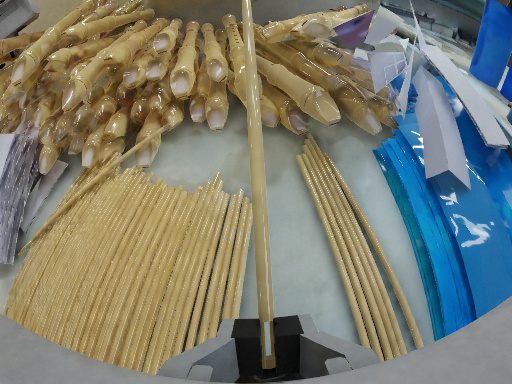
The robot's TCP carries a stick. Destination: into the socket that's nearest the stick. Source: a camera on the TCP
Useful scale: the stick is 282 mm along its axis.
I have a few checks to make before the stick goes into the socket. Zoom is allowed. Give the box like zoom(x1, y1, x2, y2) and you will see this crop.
zoom(230, 274, 340, 384)
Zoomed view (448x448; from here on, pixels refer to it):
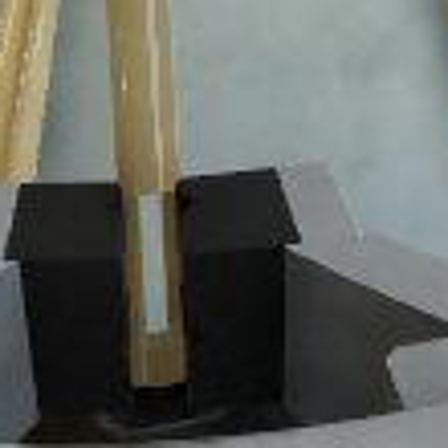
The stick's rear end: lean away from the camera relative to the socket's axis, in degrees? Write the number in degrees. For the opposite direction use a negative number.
4
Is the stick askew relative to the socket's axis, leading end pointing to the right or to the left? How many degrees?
5 degrees left
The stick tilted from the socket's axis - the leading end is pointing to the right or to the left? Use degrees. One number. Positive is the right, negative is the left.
-5
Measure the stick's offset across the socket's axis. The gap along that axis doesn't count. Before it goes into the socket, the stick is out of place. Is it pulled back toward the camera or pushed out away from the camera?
Pulled back
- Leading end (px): (159, 378)
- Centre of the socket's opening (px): (162, 398)
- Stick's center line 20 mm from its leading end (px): (149, 203)
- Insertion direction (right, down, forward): [0.14, 0.98, -0.16]
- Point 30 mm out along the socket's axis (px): (122, 147)
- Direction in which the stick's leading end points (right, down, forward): [0.06, 0.97, -0.23]
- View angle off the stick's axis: 59 degrees
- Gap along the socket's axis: 4.1 mm
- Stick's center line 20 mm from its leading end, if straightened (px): (132, 210)
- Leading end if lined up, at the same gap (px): (157, 368)
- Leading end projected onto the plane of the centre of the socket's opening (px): (164, 408)
